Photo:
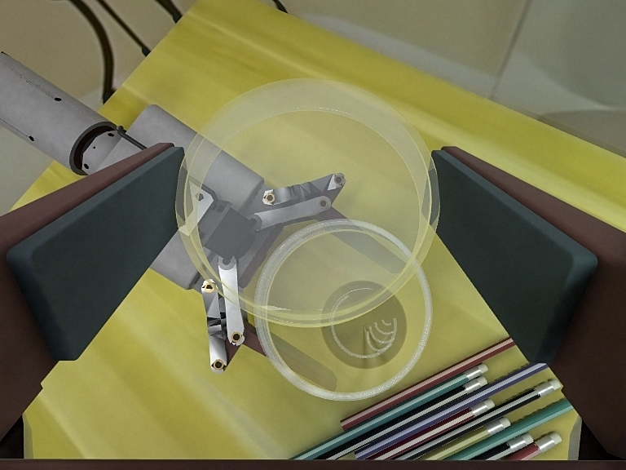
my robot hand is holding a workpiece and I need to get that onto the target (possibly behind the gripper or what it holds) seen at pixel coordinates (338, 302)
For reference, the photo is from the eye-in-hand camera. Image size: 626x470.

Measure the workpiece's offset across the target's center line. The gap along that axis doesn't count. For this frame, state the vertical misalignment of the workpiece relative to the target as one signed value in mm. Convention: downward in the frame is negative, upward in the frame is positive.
+26.1 mm

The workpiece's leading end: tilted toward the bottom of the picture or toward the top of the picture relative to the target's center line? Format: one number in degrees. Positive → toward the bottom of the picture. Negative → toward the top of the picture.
-1

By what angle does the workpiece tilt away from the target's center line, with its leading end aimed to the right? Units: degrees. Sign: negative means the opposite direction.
-11

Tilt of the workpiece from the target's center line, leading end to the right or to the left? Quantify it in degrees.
11 degrees left

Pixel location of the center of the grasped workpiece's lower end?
[308, 206]

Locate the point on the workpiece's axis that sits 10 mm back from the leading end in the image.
[307, 193]

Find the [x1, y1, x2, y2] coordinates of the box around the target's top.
[254, 218, 432, 399]

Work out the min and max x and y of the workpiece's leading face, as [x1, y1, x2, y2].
[190, 106, 425, 327]

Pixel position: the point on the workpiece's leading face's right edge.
[425, 205]

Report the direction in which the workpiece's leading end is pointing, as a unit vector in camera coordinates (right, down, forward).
[0.00, 0.28, 0.96]

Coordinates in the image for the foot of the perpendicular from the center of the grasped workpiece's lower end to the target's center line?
[324, 291]

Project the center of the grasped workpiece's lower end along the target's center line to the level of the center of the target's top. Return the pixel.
[324, 235]

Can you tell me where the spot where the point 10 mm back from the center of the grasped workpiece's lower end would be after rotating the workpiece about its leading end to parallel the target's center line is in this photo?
[301, 193]
